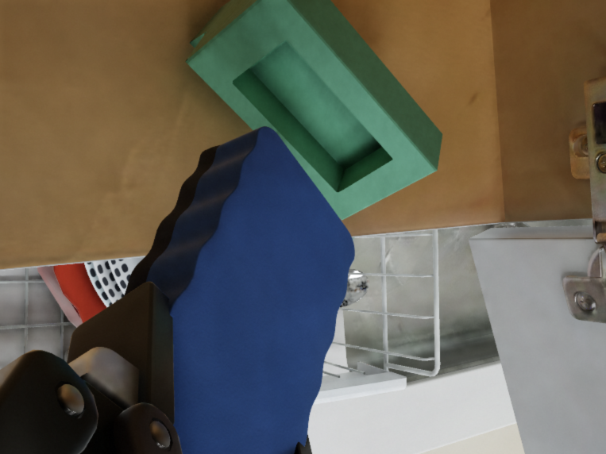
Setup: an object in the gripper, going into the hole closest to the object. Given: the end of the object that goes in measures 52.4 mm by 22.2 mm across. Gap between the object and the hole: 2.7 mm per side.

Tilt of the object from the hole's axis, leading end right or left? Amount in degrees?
1 degree right

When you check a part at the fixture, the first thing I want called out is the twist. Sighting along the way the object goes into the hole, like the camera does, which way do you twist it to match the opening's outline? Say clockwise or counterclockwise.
counterclockwise

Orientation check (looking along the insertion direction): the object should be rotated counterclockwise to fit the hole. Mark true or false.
True

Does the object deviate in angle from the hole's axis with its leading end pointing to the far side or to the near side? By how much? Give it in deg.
1 degree to the near side

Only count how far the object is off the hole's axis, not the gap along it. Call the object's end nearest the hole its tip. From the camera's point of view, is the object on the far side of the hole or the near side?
The near side

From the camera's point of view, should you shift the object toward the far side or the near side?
The far side

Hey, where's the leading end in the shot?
(286, 194)

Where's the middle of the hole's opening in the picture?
(313, 122)

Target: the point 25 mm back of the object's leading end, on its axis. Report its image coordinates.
(262, 252)

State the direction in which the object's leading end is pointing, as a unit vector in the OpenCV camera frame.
[0.24, -0.67, 0.70]

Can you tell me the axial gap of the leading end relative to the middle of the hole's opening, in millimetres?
44.7

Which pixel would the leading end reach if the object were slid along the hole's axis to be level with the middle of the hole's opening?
(317, 114)

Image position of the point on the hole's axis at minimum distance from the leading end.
(282, 203)
